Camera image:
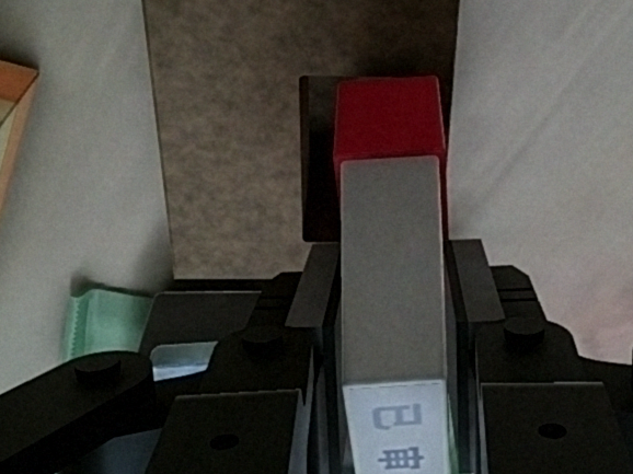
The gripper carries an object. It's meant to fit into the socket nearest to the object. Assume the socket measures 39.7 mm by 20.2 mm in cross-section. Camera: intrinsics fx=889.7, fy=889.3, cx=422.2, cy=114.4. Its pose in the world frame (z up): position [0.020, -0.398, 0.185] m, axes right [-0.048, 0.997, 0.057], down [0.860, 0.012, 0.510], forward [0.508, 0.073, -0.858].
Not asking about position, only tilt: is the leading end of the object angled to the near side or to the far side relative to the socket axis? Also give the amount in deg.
5° to the near side
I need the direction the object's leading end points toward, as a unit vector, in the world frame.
[-0.08, 0.01, -1.00]
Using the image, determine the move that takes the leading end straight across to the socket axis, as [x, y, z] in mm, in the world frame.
[4.5, -8.2, 0.0]
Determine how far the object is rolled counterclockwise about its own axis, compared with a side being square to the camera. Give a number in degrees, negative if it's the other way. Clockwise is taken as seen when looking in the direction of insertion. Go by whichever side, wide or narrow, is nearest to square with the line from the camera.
+3
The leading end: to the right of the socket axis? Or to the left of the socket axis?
Right
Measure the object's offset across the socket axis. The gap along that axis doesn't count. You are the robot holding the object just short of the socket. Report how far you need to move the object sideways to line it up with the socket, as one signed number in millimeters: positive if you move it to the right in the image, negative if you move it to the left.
-8.3 mm
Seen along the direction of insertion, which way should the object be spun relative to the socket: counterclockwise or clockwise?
It should be spun clockwise.
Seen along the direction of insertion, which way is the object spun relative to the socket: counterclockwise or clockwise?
It's spun counterclockwise.
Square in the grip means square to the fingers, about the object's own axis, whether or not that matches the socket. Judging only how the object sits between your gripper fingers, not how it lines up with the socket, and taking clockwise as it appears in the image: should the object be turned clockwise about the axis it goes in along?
Yes
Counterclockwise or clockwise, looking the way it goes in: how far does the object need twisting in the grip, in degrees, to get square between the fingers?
clockwise, 2 degrees
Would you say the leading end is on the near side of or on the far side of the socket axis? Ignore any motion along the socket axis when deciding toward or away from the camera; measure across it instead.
Near side
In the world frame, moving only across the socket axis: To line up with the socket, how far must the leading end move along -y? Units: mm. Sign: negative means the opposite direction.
+8.2
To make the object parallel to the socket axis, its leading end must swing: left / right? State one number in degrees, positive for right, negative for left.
-1
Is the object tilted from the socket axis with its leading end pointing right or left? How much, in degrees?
1° right
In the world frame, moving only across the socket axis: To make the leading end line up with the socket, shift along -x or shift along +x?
+x
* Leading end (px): (394, 159)
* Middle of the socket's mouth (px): (351, 164)
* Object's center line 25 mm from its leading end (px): (396, 250)
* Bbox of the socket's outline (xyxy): [298, 75, 406, 242]
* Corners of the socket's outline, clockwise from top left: (298, 75), (406, 77), (398, 242), (302, 242)
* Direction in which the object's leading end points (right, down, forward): [-0.04, -0.58, 0.81]
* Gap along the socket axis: 5.0 mm
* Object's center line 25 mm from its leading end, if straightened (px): (398, 241)
